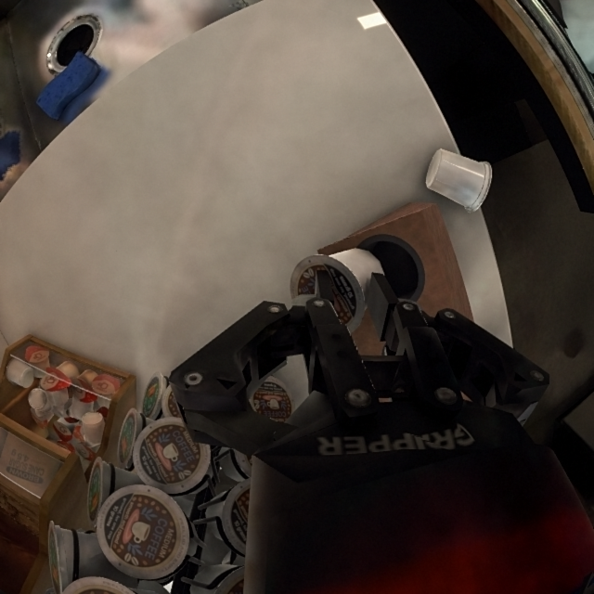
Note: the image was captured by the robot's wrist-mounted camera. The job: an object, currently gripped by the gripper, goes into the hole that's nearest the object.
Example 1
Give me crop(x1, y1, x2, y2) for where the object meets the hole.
crop(290, 160, 490, 360)
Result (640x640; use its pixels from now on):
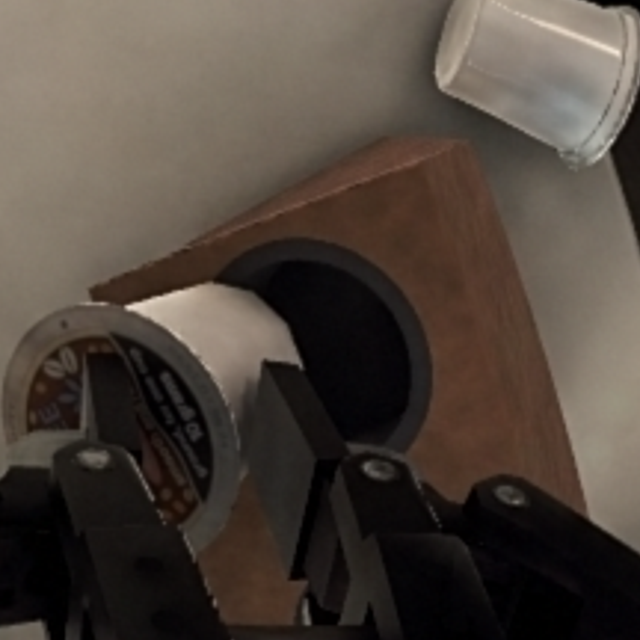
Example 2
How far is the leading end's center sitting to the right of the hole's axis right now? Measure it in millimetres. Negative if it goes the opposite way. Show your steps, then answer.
Leading end at (224, 365), hole at (307, 367)
Gap along the axis ≈ 2.5 mm
Pushed straight in, it lands at (229, 362)
Its miss has a component of 78.2 px left
Scale that way ≈ 4.39 px/mm
Offset = 78.2 / 4.39 = 17.8 mm
Final answer: -17.8
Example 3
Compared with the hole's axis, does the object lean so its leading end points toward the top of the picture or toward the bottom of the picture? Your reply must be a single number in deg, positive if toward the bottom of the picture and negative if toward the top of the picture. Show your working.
Leading end at (224, 365)
30 mm back along its center line: (155, 412)
If it were straight, that would be at (157, 410)
The difference has a component of 1.5 px toward the bottom of the picture
At about 4.81 px/mm, that's 1.5 / 4.81 = 0.3 mm
Its tail end leans asin(0.3 / 30) = 1° that way, so its leading end points toward the top of the picture
Final answer: -1
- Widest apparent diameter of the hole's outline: 218 px
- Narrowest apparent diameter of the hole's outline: 191 px
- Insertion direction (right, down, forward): [0.59, -0.35, 0.73]
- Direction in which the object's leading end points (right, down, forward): [0.60, -0.35, 0.72]
